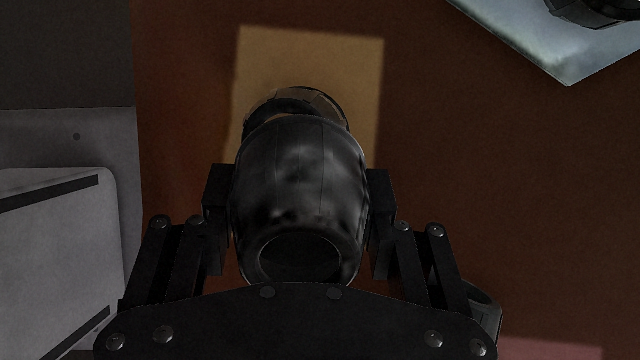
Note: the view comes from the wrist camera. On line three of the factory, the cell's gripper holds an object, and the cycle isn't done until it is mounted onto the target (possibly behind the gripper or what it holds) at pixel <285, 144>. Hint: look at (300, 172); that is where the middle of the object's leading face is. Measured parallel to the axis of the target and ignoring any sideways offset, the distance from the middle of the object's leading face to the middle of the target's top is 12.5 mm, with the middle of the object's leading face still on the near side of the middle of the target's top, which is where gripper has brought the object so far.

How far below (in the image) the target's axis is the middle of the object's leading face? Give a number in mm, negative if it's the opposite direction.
9

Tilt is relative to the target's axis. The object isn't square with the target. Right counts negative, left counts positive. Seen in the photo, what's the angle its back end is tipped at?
-5.7°

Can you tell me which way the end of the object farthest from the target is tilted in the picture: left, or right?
Right

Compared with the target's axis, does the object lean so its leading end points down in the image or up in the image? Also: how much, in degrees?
up, 27.4 degrees

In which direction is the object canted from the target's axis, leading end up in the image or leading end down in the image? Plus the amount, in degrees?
up, 27.4 degrees

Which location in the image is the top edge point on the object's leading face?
(299, 113)

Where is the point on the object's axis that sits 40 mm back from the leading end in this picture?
(299, 250)

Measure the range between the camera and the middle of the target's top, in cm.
19.2 cm

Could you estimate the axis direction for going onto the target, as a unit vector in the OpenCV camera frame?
[0.08, -0.14, 0.99]

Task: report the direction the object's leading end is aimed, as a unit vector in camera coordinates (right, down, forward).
[-0.02, -0.58, 0.81]

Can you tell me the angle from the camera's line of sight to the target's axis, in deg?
9.6 degrees

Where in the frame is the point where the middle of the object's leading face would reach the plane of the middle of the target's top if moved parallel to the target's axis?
(304, 168)
